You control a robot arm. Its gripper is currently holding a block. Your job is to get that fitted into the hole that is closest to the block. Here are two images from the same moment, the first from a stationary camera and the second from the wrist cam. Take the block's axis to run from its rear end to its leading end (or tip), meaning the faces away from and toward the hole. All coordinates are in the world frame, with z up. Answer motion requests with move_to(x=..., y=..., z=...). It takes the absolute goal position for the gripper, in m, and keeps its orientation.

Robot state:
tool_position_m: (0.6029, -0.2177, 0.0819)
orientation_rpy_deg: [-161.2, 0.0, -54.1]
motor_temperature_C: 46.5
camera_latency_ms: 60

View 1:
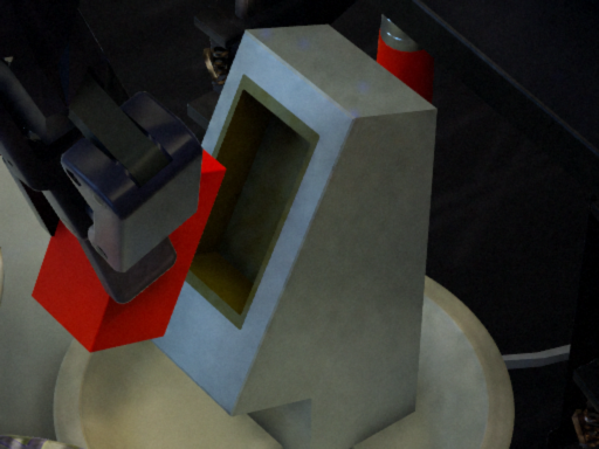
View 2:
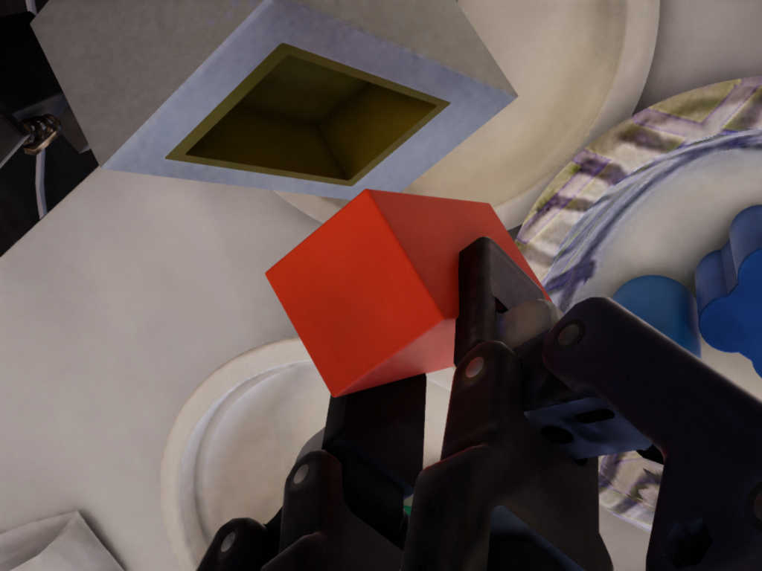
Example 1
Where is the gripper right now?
(0.6029, -0.2177, 0.0819)
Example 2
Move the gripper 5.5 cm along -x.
move_to(x=0.5479, y=-0.2177, z=0.0819)
